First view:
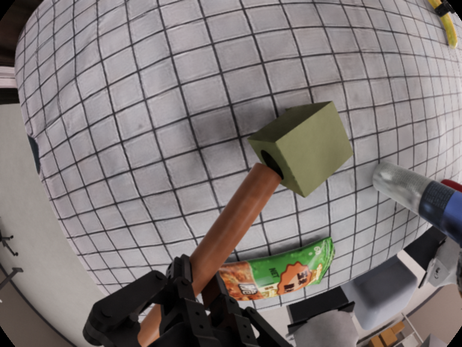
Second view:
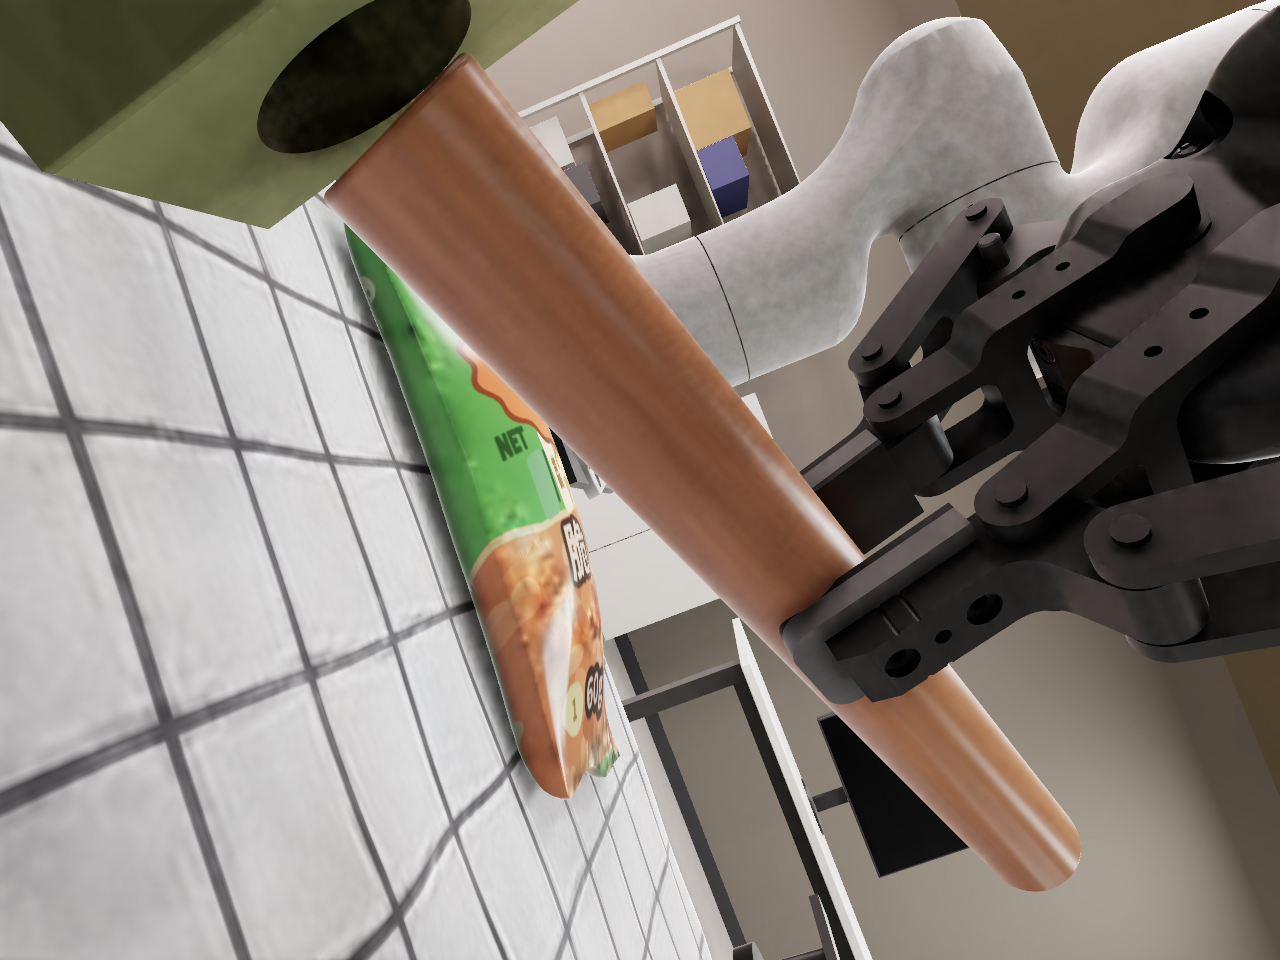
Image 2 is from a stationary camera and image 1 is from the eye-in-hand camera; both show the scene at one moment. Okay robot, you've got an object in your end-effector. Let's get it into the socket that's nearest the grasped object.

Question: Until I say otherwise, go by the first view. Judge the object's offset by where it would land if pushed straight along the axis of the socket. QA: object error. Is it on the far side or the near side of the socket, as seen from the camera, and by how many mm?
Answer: Far side, 2.3 mm

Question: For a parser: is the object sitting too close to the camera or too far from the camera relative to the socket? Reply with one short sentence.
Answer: It is too far from the camera.

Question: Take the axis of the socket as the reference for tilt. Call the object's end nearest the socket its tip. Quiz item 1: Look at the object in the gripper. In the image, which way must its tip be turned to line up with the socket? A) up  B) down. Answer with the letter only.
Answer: B

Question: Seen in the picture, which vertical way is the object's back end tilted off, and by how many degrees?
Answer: Down, 19°

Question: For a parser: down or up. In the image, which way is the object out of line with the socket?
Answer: down
